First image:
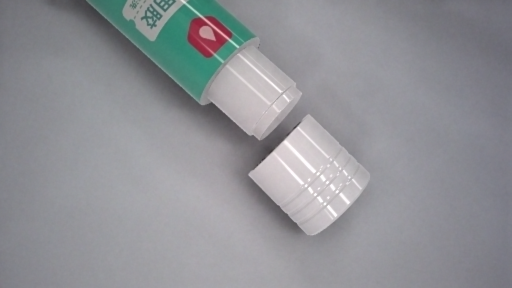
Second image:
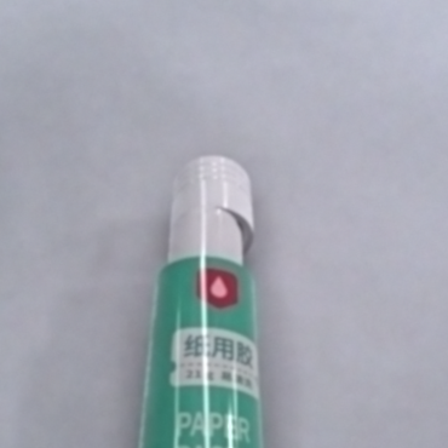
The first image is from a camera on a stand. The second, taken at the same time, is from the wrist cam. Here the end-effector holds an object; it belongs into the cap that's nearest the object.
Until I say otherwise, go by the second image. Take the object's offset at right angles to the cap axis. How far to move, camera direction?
9.0 mm away from the camera.
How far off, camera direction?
9.0 mm too close to the camera.
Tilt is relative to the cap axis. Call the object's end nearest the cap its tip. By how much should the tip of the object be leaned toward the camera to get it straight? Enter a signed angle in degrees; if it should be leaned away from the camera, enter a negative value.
-6°
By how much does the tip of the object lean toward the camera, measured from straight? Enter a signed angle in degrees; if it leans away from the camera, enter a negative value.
6°
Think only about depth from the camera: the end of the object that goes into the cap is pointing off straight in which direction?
Toward the camera
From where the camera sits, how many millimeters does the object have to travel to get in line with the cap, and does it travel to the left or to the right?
1.7 mm, to the right
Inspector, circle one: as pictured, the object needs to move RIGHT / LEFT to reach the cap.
Right
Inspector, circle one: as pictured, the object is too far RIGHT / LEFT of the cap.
Left
